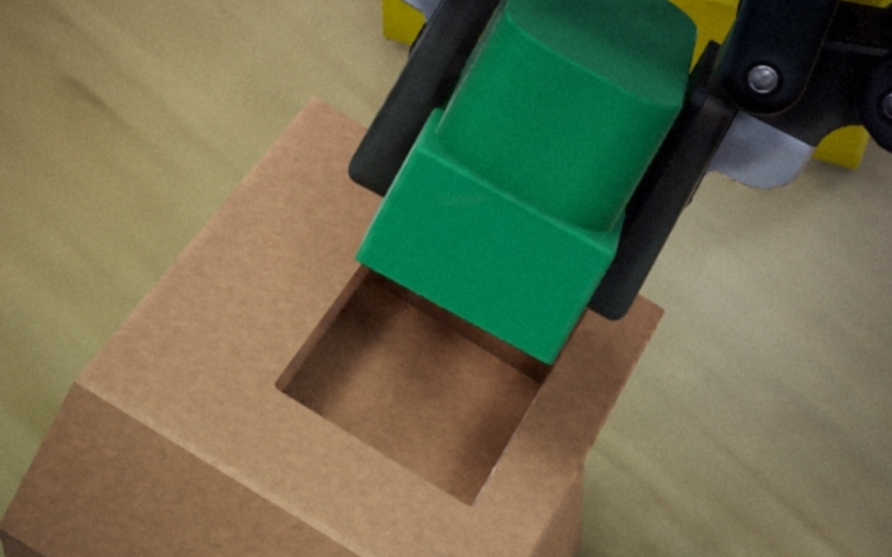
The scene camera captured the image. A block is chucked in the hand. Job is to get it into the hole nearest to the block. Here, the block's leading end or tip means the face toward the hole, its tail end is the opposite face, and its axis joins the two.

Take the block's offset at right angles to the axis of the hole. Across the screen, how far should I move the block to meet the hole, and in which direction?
2.6 mm to the right
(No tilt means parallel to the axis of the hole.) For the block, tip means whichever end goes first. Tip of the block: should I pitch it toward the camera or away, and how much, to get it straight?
Away, 13°
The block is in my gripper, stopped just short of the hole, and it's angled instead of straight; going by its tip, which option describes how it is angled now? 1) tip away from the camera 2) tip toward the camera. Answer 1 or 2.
2
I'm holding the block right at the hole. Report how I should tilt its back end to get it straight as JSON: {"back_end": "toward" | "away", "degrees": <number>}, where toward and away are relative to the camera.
{"back_end": "toward", "degrees": 13}
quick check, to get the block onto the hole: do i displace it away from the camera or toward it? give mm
away from the camera, 2.3 mm
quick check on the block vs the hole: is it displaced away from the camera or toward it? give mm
toward the camera, 2.3 mm
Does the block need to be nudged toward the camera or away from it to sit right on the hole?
Away from it
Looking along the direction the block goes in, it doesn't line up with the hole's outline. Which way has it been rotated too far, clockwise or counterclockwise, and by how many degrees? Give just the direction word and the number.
counterclockwise 5
